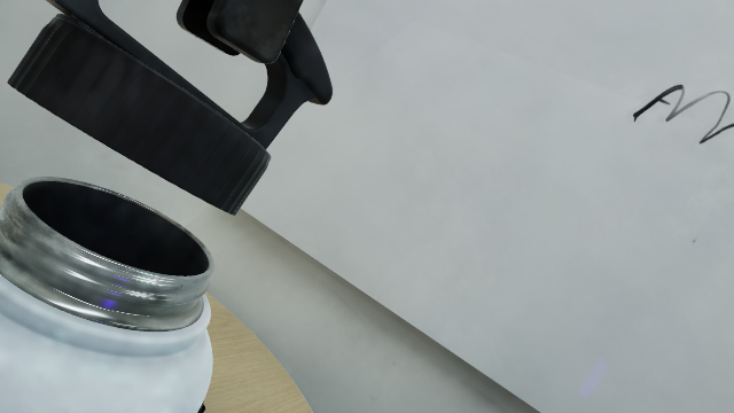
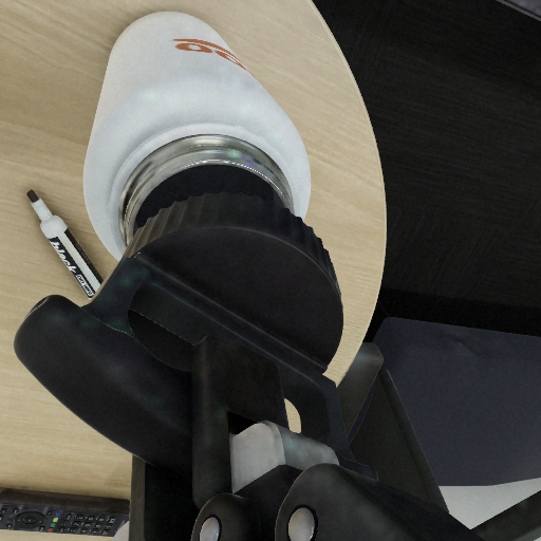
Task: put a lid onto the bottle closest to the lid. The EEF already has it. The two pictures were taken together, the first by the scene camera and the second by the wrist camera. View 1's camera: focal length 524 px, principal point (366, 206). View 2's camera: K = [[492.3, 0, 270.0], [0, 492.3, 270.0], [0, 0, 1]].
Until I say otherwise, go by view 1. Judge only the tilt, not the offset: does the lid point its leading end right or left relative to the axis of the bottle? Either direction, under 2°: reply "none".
Left
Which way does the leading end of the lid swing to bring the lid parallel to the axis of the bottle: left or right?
Right
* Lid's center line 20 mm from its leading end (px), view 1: (169, 97)
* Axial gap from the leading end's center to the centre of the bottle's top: 19 mm
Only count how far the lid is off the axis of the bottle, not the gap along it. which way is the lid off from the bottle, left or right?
left
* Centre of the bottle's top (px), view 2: (214, 239)
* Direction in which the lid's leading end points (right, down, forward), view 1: [-0.51, 0.85, -0.10]
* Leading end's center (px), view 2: (228, 288)
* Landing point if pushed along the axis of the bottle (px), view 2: (220, 257)
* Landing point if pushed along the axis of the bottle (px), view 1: (100, 212)
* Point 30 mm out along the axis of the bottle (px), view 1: (173, 135)
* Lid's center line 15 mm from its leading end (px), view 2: (226, 318)
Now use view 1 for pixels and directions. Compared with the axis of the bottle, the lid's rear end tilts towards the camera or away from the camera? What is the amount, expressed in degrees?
10° away
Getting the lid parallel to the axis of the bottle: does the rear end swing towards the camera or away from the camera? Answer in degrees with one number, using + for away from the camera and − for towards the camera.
-10
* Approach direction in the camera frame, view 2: [-0.22, -0.55, 0.81]
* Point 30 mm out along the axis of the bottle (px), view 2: (227, 290)
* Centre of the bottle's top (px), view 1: (125, 225)
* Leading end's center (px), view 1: (130, 155)
